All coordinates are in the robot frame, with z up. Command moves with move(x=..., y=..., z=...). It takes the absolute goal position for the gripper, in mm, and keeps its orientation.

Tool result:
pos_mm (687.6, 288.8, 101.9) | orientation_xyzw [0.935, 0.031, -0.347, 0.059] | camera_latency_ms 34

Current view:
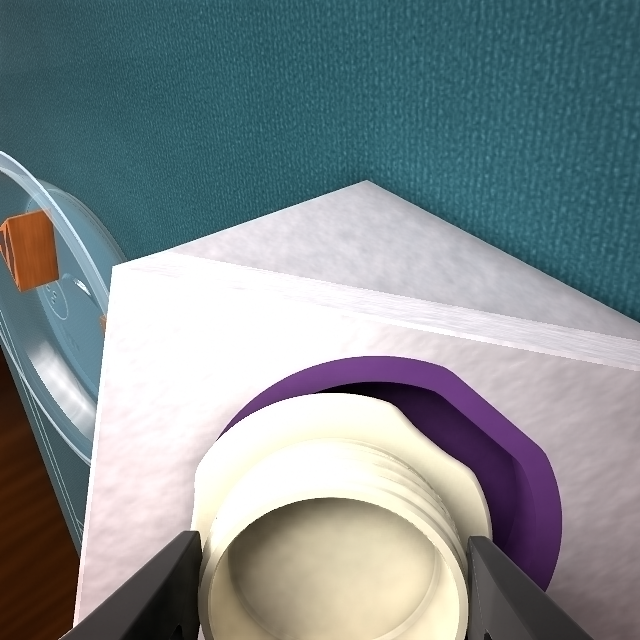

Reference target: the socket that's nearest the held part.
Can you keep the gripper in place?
move(x=687.6, y=288.8, z=101.9)
